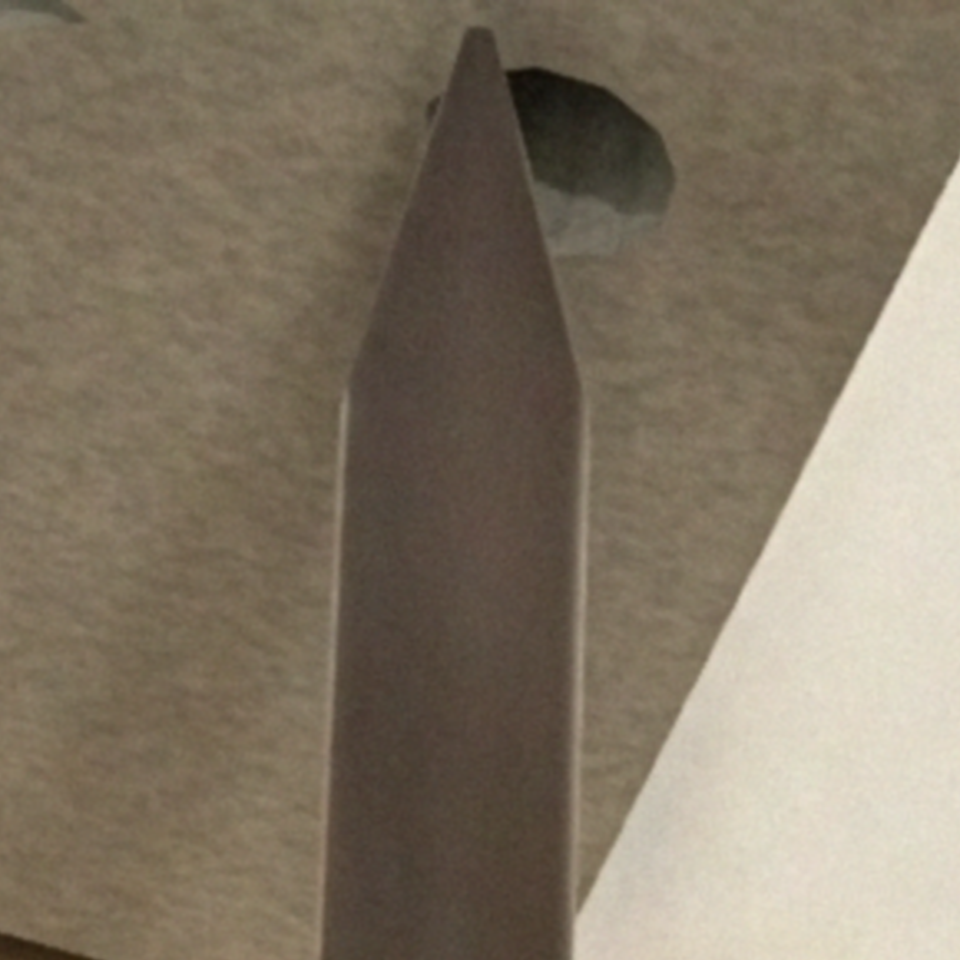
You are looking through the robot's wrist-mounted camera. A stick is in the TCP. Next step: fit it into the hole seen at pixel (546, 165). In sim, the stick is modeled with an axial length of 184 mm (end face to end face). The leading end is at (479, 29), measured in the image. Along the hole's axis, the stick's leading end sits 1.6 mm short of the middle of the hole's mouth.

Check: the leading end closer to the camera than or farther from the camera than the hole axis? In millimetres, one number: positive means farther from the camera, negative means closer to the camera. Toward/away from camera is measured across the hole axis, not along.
-8
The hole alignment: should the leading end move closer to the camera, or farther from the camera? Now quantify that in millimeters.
Farther, 8 mm
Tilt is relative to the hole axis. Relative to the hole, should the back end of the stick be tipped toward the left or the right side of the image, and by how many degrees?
Toward the left side, 11 degrees
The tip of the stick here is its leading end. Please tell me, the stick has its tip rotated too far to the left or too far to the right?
Too far to the left.
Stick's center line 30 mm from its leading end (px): (449, 821)
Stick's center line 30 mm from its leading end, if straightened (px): (275, 798)
